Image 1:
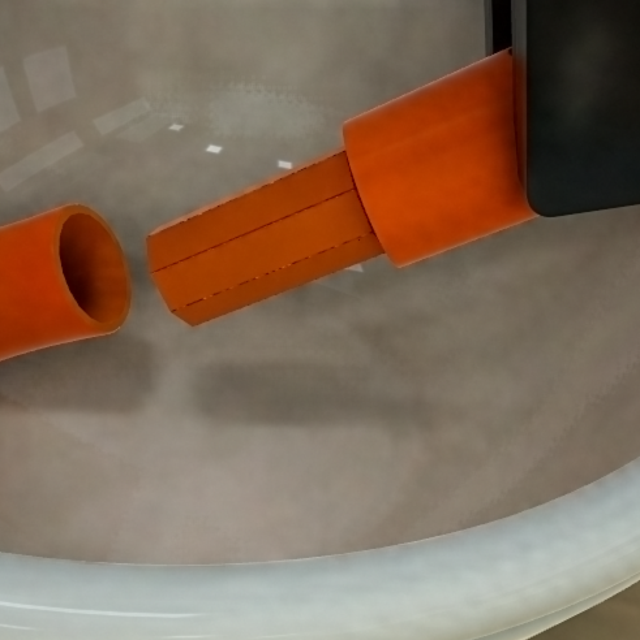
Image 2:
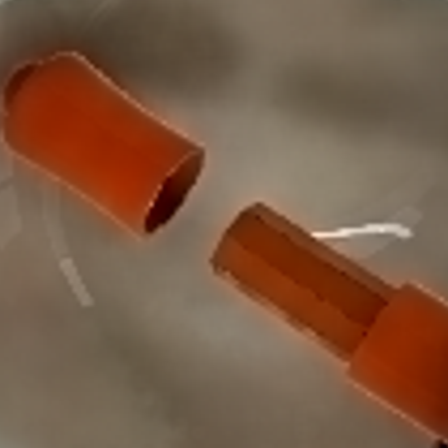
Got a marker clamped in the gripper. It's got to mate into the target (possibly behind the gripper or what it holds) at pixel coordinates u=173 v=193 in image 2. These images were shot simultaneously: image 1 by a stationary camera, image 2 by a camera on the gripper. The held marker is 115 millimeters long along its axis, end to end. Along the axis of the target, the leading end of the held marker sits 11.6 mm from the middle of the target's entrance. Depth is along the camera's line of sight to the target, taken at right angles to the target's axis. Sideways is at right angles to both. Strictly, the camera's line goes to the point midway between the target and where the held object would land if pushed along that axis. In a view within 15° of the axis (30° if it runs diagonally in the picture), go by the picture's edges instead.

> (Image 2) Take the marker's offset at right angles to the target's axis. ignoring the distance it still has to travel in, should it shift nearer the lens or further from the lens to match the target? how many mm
nearer the lens, 3.8 mm
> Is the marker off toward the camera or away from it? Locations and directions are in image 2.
away
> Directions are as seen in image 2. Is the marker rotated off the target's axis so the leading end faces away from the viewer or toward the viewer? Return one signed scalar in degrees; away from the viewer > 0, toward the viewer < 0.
7.3
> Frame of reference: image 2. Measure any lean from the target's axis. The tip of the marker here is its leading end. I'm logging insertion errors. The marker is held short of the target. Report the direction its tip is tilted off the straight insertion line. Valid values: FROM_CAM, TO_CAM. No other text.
FROM_CAM
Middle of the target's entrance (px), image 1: (95, 268)
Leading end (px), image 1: (176, 276)
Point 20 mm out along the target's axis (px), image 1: (231, 231)
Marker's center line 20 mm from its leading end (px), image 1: (318, 218)
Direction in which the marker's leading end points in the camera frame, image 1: [-0.90, 0.31, 0.31]
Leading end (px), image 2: (237, 237)
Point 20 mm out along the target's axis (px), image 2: (278, 264)
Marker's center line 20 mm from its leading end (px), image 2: (340, 306)
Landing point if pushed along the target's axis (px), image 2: (178, 197)
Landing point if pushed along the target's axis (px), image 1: (99, 296)
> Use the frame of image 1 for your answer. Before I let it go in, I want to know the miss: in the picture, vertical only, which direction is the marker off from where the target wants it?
Down
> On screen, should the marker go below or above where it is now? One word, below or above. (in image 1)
above
